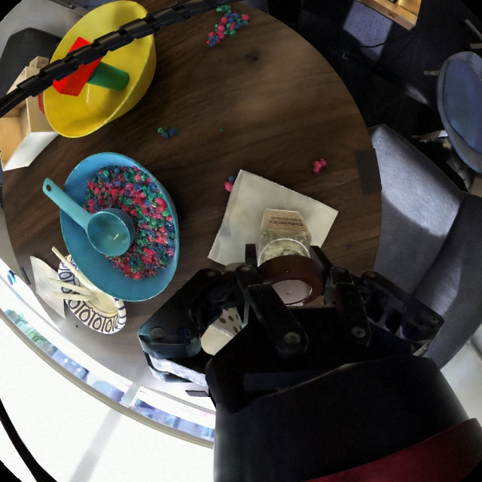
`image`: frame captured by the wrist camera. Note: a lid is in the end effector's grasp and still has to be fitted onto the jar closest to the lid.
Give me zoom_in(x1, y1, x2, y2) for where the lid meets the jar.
zoom_in(260, 230, 360, 330)
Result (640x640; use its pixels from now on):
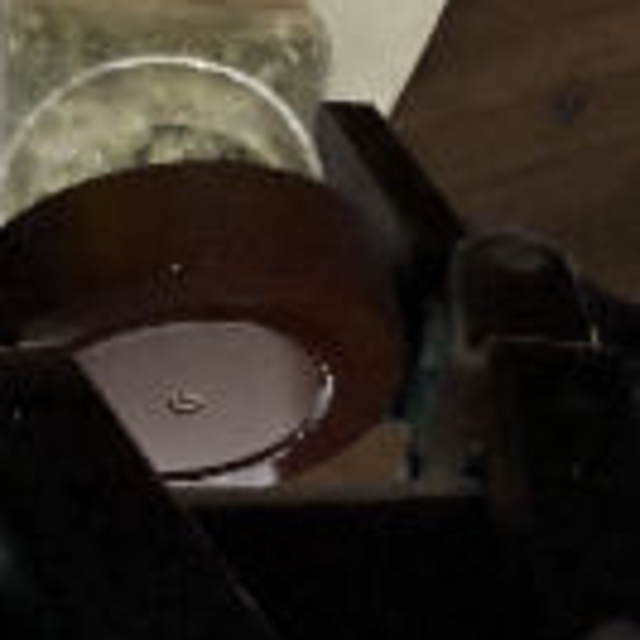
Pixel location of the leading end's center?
(174, 302)
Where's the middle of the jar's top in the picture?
(164, 256)
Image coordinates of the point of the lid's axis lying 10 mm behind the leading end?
(183, 383)
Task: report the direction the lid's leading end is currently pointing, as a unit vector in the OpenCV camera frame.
[0.03, -0.70, 0.71]
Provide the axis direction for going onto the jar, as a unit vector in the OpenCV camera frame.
[0.14, -0.35, 0.93]
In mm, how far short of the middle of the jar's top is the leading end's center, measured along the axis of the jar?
12 mm
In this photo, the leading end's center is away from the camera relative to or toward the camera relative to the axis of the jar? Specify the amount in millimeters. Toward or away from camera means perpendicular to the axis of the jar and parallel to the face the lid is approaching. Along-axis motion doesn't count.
1 mm toward
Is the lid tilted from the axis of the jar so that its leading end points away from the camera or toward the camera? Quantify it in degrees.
25° toward
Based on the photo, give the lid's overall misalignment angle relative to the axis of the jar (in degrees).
25
